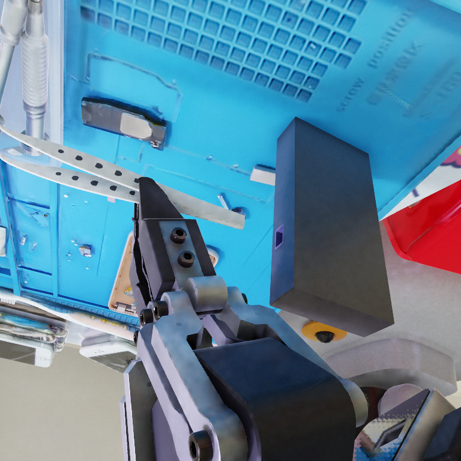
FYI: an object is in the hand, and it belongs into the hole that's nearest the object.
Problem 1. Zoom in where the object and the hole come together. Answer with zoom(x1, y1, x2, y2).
zoom(170, 150, 310, 290)
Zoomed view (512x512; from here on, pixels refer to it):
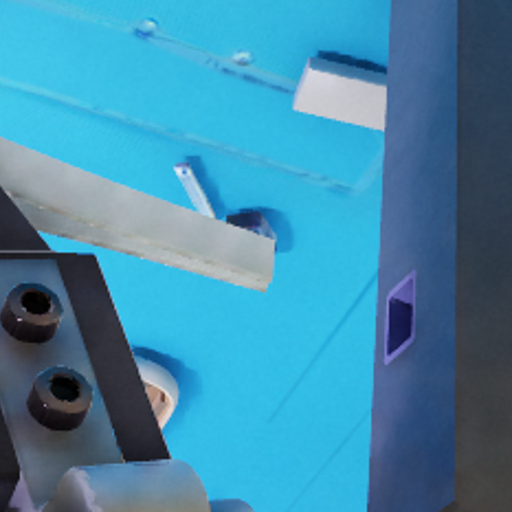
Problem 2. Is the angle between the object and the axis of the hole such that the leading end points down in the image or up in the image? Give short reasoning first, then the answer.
Leading end at x=269, y=266
30 mm back along its center line: x=34, y=190
If it were straight, that would be at x=43, y=175
The difference has a component of 16.9 px down in the image
At about 8.53 px/mm, that's 16.9 / 8.53 = 2.0 mm
Its tail end leans asin(2.0 / 30) = 4° that way, so its leading end points up in the image
Final answer: up
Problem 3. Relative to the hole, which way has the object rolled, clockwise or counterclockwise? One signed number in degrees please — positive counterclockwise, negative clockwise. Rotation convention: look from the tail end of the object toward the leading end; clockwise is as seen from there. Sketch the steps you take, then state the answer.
Across its leading end, its midline runs from x=265, y=274 to x=274, y=257
Matched to the hole, that would run from x=265, y=272 to x=274, y=259
So it's rolled about 10° counterclockwise
Final answer: 10
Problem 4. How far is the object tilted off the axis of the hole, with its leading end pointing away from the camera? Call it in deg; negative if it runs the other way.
-7
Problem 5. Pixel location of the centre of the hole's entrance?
x=400, y=316
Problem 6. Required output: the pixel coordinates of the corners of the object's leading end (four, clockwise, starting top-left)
x=275, y=237, x=273, y=278, x=264, y=295, x=266, y=254
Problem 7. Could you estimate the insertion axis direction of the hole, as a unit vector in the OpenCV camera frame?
[0.89, 0.34, 0.31]
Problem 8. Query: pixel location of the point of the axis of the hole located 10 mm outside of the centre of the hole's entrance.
x=331, y=289
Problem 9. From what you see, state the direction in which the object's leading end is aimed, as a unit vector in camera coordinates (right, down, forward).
[0.94, 0.30, 0.19]
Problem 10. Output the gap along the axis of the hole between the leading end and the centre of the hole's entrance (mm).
18.8 mm
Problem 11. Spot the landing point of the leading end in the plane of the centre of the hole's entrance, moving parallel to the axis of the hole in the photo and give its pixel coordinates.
x=400, y=318
